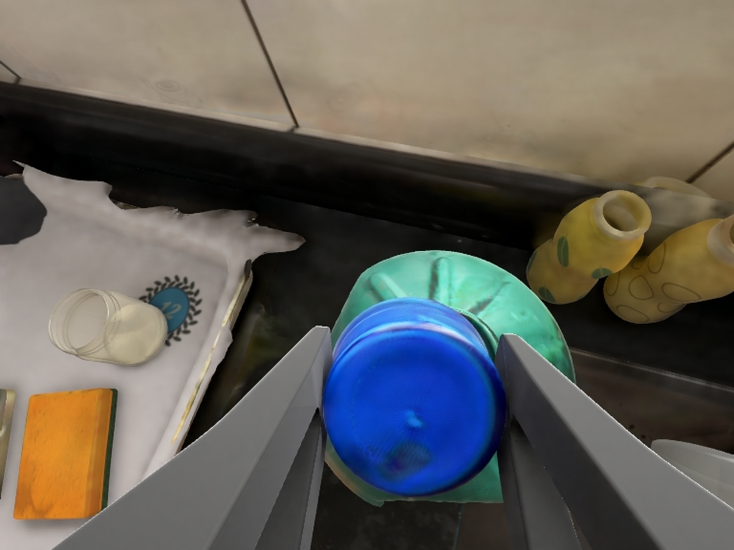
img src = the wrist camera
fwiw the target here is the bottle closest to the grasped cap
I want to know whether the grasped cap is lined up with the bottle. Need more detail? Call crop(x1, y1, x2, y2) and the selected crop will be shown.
crop(280, 180, 590, 490)
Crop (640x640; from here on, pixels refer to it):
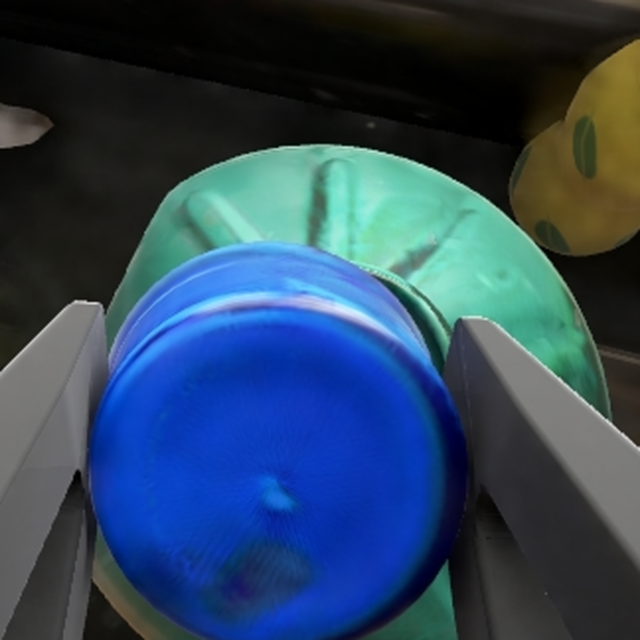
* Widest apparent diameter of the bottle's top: 242 px
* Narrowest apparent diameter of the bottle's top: 229 px
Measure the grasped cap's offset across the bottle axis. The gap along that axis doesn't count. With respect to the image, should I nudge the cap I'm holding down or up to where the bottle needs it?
up
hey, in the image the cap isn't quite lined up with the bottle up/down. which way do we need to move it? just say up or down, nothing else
up
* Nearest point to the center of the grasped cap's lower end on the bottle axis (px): (349, 370)
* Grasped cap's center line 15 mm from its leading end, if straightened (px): (265, 390)
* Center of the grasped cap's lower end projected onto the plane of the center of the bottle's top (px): (268, 405)
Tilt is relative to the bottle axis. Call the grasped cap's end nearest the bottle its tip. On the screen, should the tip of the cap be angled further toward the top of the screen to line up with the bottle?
No
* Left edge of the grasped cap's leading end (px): (106, 403)
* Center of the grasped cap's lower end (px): (267, 400)
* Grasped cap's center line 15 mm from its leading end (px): (273, 457)
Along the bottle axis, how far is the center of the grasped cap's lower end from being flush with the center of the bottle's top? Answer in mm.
Can't tell exactly when looking along the axis: probably 6 to 18 mm. A look from the side would help.
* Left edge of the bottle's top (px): (226, 378)
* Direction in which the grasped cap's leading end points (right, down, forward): [0.06, -0.10, 0.99]
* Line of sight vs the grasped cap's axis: 19°
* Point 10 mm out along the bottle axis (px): (349, 369)
